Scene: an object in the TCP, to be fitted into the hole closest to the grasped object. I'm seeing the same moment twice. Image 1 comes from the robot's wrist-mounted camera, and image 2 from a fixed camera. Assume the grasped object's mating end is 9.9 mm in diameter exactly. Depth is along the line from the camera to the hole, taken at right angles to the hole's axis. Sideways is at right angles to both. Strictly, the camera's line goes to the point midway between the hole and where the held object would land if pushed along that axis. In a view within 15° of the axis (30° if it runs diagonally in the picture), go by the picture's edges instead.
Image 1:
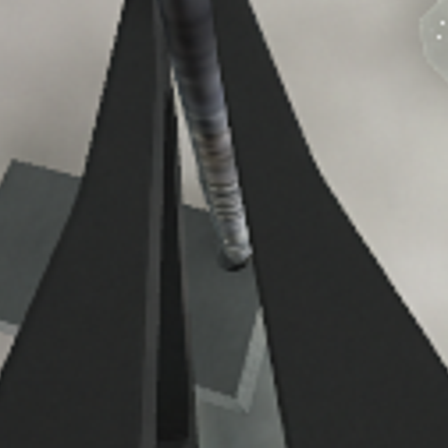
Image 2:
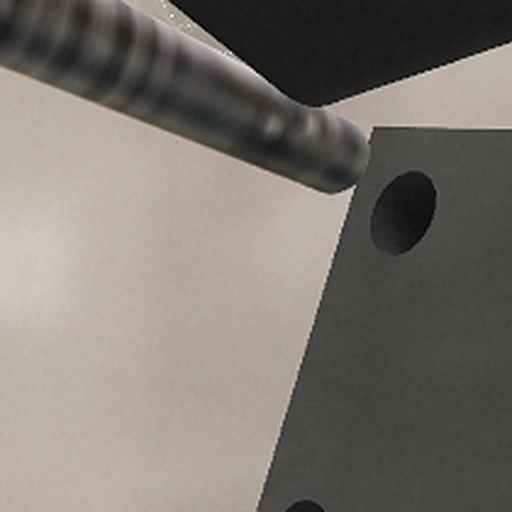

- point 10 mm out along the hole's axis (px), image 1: [229, 242]

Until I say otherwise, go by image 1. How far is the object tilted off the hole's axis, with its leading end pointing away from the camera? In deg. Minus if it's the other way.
-2

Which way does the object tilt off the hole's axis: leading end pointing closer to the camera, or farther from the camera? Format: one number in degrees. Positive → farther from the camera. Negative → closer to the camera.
-2
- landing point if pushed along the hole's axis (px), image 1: [241, 257]
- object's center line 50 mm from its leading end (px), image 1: [221, 167]
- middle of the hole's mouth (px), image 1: [232, 252]
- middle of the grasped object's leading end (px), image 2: [348, 162]
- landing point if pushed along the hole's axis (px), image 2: [411, 193]

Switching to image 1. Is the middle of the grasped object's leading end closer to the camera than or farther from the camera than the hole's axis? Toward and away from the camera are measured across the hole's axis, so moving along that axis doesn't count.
closer

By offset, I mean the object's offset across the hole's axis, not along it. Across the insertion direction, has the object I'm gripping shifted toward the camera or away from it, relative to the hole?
It has shifted toward the camera.
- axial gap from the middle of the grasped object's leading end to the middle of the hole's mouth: 11.4 mm
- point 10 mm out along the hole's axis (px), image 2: [347, 188]
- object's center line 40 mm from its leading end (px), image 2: [63, 33]
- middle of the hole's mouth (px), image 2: [402, 213]
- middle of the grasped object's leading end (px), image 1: [238, 245]

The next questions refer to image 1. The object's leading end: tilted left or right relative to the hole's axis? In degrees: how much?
left, 1 deg

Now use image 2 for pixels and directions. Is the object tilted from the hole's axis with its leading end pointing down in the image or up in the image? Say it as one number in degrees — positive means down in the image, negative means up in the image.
-1

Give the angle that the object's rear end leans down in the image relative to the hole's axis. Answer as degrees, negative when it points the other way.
1

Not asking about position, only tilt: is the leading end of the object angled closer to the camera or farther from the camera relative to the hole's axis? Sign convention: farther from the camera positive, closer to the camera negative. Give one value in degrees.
-2

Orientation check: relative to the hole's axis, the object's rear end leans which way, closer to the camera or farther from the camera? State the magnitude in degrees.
farther, 2 deg
